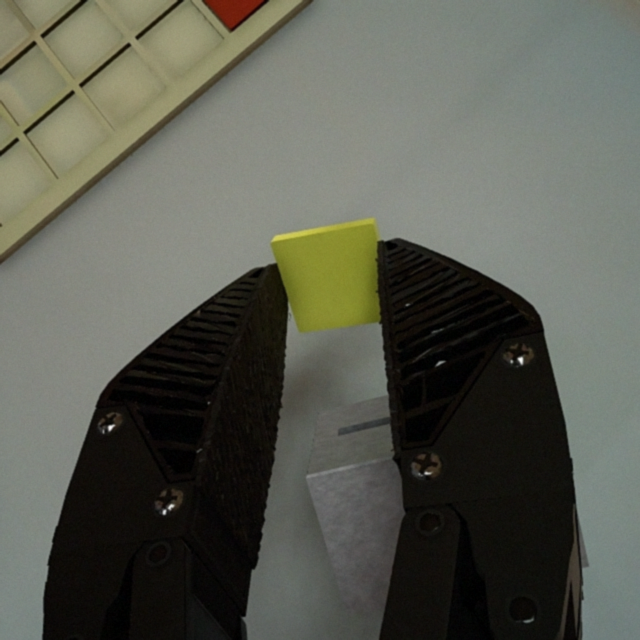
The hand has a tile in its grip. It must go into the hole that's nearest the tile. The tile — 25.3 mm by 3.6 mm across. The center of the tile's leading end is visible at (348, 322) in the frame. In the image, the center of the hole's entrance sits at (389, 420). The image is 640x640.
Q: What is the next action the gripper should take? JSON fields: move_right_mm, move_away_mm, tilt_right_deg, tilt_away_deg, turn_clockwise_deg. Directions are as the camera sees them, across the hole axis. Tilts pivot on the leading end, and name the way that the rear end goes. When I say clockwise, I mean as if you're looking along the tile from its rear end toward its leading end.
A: {"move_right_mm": 3.4, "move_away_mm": -2.6, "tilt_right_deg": 0, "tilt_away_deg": 15, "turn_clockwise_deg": -12}

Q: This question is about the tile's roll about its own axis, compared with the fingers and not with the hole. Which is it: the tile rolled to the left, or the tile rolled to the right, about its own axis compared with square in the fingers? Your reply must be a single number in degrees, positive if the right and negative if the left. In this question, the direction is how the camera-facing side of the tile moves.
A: -5.4

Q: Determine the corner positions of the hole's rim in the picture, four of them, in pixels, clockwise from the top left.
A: (338, 428), (439, 404), (441, 411), (337, 436)

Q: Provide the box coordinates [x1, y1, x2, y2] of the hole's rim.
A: [337, 404, 441, 436]

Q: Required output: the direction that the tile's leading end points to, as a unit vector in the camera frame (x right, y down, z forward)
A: [0.26, 0.86, 0.44]

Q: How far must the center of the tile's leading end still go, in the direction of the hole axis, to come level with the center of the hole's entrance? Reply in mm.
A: 26 mm

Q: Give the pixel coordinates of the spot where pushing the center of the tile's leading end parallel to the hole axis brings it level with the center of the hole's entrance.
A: (375, 420)

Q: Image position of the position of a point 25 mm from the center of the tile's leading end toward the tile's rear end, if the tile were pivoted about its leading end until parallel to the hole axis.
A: (321, 225)

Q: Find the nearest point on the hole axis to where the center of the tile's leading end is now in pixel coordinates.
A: (362, 321)
